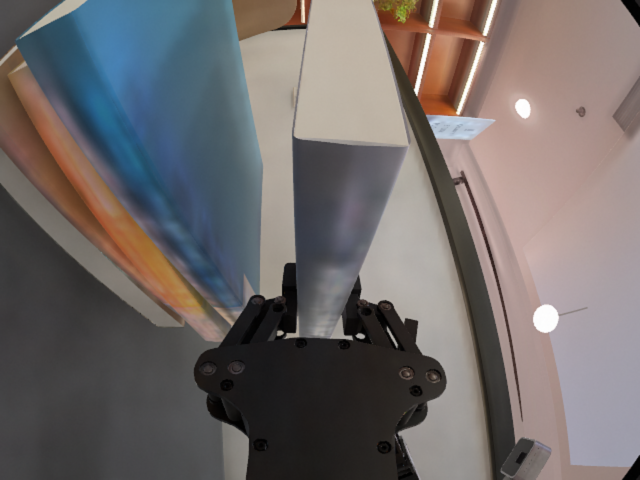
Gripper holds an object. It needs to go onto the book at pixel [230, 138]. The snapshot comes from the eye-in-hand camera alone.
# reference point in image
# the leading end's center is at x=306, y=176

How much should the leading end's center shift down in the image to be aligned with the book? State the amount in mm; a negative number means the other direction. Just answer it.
-27

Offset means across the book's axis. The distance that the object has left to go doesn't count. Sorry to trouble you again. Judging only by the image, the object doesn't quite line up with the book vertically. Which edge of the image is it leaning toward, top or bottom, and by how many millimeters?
Bottom, 27 mm

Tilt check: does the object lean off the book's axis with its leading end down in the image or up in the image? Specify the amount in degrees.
Up, 6 degrees
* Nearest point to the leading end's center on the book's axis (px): x=303, y=131
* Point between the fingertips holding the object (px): x=320, y=280

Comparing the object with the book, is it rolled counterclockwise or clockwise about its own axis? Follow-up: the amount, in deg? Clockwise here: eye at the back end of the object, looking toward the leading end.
Counterclockwise, 1 degree

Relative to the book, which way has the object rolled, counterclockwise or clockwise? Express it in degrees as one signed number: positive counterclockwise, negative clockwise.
1
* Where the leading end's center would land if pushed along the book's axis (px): x=236, y=181

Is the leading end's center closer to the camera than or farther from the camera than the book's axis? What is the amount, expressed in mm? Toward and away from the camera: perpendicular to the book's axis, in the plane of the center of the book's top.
Can't tell exactly from this view: probably between 0 mm and 11 mm farther. A closer look or another angle would help.
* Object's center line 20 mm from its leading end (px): x=339, y=177
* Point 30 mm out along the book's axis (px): x=280, y=133
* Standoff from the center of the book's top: 43 mm
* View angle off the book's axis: 77 degrees
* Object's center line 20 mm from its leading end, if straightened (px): x=339, y=174
